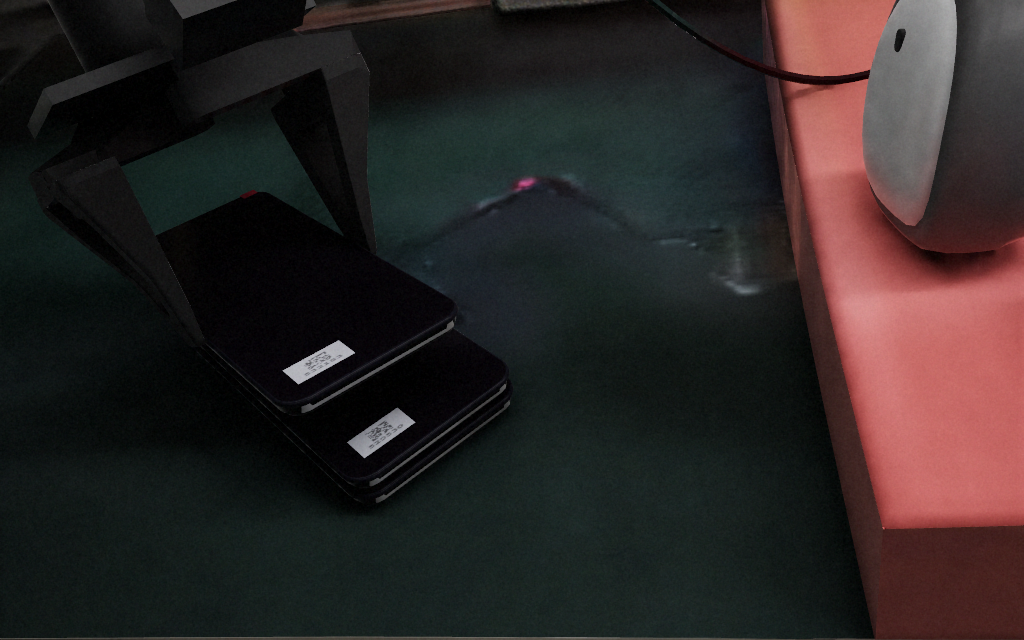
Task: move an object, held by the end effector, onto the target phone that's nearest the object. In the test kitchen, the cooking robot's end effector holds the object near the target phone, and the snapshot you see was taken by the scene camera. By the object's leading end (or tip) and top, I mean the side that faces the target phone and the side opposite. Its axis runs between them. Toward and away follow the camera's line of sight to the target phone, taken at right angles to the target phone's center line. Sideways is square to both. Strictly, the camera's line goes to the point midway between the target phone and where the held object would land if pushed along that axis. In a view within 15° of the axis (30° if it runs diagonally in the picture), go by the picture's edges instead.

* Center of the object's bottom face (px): [276, 295]
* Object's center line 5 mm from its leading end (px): [273, 285]
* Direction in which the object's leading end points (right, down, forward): [0.16, 0.82, 0.55]
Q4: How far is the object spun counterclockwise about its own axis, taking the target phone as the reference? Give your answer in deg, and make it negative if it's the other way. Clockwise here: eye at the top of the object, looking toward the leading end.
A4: -1
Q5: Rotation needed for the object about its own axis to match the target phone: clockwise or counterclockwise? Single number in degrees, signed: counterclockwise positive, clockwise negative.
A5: 1
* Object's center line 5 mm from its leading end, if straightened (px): [272, 286]
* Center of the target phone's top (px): [321, 333]
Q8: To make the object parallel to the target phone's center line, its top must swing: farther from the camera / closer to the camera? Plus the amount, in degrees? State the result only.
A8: 5 deg closer
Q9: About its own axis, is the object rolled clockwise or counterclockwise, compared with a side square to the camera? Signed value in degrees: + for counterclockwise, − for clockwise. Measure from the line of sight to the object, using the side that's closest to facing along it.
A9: 18
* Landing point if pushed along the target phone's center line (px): [292, 333]
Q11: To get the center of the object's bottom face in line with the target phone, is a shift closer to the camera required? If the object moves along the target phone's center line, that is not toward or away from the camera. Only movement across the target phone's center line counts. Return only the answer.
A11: Yes
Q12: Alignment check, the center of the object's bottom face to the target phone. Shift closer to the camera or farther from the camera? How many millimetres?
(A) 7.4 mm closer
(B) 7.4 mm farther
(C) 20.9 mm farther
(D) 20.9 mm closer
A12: A
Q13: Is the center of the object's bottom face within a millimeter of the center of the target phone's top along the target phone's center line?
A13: No
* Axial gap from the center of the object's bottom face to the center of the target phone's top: 20.6 mm
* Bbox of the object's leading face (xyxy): [123, 205, 464, 424]
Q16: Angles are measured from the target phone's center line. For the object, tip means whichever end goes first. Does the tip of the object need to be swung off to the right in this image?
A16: Yes.
